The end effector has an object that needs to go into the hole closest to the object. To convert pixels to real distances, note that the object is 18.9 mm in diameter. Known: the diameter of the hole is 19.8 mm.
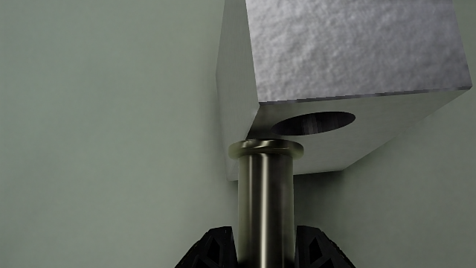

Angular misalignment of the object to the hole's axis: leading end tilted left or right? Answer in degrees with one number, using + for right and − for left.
7

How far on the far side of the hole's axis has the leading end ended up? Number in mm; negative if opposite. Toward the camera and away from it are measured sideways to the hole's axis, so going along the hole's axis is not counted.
6.7

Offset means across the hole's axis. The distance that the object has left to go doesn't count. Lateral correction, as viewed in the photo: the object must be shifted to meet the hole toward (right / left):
Right

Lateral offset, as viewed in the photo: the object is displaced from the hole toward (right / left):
Left

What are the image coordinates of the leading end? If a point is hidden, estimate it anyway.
[265, 146]

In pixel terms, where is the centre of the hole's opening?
[312, 124]

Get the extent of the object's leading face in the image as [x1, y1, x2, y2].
[227, 137, 303, 154]

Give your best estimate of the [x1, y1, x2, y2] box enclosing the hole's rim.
[271, 111, 355, 135]

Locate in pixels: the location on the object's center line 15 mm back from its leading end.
[265, 207]

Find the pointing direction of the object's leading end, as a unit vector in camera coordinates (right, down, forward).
[0.01, -0.97, 0.25]

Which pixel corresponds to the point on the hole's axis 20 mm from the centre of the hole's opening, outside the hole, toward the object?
[325, 210]

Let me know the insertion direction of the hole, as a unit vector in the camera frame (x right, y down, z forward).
[-0.11, -0.96, 0.25]

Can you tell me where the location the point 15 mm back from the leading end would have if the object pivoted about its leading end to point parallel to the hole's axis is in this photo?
[273, 207]

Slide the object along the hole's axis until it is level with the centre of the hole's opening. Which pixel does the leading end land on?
[264, 137]
